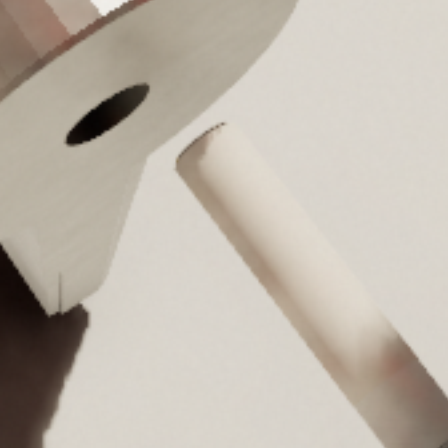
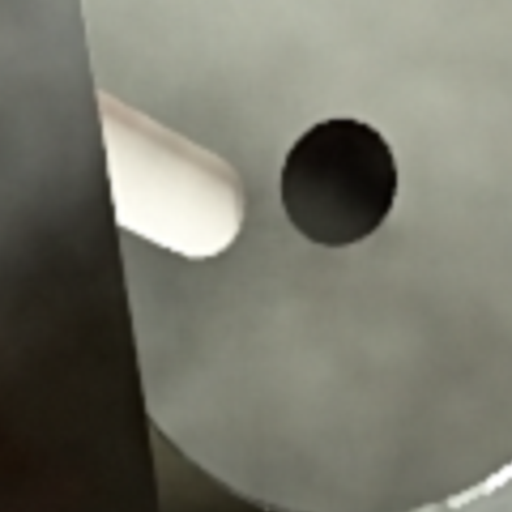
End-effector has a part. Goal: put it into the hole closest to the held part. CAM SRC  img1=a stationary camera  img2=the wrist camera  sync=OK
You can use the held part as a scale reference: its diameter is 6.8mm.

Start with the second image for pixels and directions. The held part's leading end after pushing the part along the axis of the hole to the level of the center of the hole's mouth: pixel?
(245, 230)

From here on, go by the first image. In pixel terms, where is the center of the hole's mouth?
(107, 115)

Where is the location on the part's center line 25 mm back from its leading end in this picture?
(377, 371)

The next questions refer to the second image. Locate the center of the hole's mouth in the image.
(337, 181)

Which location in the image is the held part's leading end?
(203, 207)

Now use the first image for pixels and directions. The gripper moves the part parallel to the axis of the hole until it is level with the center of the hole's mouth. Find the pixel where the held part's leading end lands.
(166, 93)

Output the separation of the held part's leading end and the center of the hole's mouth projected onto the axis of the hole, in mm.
5.7 mm

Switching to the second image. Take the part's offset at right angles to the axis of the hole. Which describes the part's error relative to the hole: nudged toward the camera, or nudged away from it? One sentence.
It's nudged away from the camera.

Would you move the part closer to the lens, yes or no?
Yes

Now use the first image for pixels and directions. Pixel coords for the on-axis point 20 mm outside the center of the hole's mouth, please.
(242, 305)

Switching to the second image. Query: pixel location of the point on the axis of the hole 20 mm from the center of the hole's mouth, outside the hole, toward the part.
(184, 82)

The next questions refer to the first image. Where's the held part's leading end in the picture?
(203, 143)

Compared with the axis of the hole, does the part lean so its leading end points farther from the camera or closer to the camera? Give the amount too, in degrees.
Farther, 2°

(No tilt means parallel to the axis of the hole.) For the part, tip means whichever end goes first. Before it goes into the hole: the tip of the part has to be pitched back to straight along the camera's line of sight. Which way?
Toward the lens

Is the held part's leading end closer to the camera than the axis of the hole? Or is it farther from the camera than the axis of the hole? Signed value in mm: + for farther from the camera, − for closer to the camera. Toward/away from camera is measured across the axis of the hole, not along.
5.5
